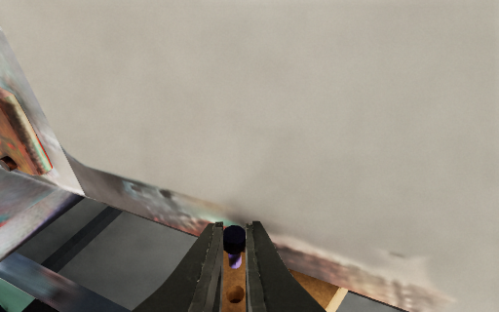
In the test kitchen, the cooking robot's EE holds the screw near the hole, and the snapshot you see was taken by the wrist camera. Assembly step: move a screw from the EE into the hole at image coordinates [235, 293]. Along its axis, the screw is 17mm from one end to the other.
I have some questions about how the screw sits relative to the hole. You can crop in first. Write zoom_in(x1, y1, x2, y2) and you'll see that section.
zoom_in(190, 192, 310, 312)
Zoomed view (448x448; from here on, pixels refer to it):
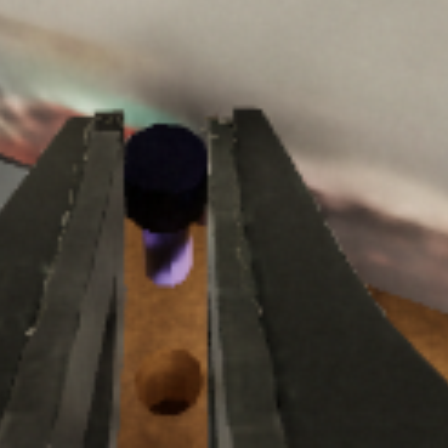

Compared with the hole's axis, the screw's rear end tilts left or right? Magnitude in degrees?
0 deg

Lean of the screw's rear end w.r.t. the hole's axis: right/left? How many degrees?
0 deg

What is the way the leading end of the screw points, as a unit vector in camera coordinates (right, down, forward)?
[-0.01, 0.83, 0.56]

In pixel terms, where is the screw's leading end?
(167, 267)

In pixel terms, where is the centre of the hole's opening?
(169, 380)

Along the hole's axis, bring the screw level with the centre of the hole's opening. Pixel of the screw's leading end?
(168, 304)

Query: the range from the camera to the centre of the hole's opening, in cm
11.4 cm

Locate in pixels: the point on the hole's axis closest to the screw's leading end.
(168, 343)

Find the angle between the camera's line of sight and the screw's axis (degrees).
35

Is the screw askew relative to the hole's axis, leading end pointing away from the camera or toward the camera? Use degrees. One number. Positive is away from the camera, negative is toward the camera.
-1

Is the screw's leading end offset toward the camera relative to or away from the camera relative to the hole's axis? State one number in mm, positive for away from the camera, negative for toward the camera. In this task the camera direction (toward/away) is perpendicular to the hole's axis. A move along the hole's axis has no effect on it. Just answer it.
8.2

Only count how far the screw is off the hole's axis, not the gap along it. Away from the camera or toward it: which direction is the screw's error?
Away from the camera.

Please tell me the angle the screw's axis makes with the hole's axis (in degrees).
1
